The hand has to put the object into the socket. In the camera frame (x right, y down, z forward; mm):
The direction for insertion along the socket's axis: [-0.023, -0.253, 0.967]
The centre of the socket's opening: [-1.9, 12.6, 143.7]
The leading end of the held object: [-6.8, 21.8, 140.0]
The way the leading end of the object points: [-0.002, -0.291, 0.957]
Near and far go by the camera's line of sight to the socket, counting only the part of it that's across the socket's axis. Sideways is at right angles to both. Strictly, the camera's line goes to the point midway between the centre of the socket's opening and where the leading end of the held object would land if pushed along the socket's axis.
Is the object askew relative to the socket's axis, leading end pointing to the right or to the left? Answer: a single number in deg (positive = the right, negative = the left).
1
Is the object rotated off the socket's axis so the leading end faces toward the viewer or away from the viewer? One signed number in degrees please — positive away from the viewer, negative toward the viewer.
-2
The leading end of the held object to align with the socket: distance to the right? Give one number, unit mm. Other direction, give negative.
4.8
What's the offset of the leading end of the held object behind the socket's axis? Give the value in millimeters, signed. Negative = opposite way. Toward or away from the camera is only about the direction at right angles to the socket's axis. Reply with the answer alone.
8.1
